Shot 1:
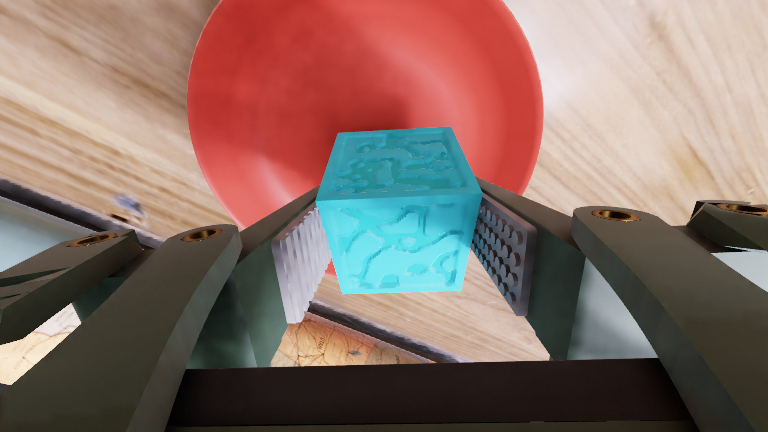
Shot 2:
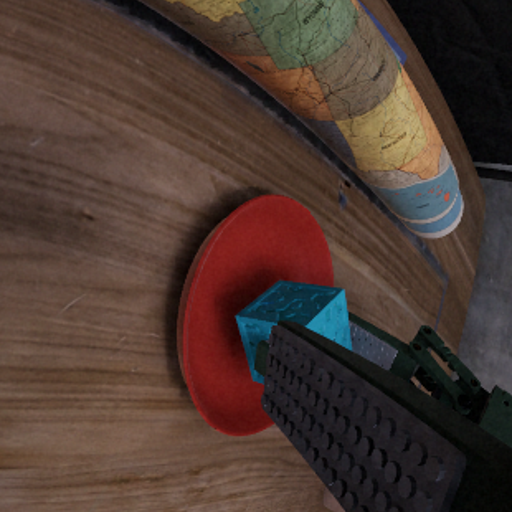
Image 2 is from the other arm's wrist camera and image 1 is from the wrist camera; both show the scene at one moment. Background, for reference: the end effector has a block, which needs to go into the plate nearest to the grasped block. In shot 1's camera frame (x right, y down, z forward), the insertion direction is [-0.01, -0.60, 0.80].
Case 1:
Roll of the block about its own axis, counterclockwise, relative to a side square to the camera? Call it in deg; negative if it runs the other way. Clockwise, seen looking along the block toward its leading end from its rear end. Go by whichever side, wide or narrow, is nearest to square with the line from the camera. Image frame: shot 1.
-1

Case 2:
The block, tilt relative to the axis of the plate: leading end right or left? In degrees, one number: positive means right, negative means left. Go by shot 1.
1

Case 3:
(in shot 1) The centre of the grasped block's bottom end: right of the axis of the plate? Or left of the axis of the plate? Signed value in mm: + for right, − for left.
14.0

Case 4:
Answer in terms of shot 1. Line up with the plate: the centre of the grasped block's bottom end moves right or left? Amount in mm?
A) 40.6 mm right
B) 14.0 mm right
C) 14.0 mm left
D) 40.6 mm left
C

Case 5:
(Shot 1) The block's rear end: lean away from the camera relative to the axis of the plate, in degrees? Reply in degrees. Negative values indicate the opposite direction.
4

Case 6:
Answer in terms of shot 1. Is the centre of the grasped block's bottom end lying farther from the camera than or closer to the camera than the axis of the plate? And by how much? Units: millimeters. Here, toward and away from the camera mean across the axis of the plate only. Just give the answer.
0.5 mm farther

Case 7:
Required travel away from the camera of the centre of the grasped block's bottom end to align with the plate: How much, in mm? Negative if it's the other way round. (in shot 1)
-0.5
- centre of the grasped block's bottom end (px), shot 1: (395, 177)
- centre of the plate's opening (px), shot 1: (368, 172)
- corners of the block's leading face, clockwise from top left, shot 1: (338, 132), (451, 126), (441, 213), (353, 217)
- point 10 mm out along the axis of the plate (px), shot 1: (367, 182)
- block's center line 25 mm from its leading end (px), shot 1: (397, 209)
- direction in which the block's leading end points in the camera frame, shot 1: [0.01, -0.65, 0.76]
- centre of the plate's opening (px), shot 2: (273, 320)
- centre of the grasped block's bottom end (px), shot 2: (266, 329)
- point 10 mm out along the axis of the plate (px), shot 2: (285, 323)
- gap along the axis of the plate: 4.3 mm
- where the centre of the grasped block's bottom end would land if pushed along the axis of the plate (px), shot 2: (261, 328)
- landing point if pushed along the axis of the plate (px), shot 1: (395, 173)
